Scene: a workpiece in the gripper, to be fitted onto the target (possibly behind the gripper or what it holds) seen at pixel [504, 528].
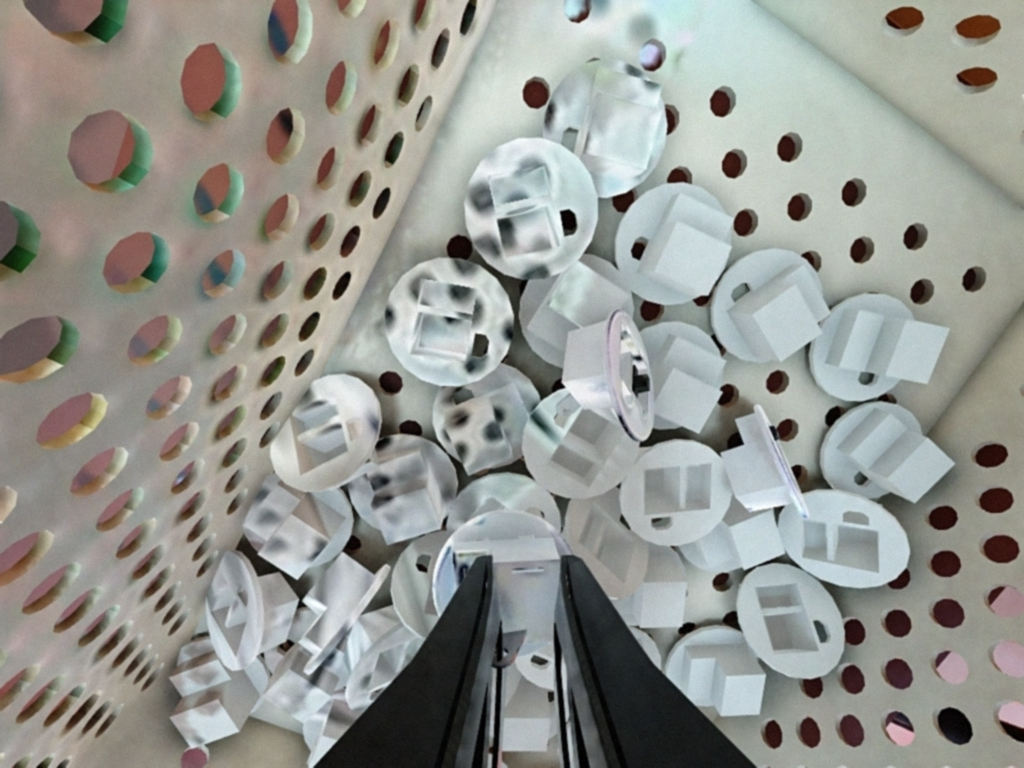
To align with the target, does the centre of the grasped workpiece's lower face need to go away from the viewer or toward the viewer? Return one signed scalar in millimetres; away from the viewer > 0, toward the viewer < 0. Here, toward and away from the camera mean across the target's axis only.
2

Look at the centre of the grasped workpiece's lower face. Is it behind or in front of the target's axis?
in front

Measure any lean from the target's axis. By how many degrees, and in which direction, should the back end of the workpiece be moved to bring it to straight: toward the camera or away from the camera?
14.5°, away from the camera

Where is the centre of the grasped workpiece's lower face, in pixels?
[506, 580]

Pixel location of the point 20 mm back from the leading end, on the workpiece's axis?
[510, 622]

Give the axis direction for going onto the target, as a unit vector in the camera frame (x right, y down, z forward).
[-0.06, -0.22, 0.97]

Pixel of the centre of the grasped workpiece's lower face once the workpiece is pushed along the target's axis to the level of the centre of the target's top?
[501, 521]

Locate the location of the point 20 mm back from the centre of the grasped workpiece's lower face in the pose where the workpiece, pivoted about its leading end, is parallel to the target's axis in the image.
[511, 647]

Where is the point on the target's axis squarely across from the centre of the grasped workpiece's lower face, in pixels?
[509, 587]
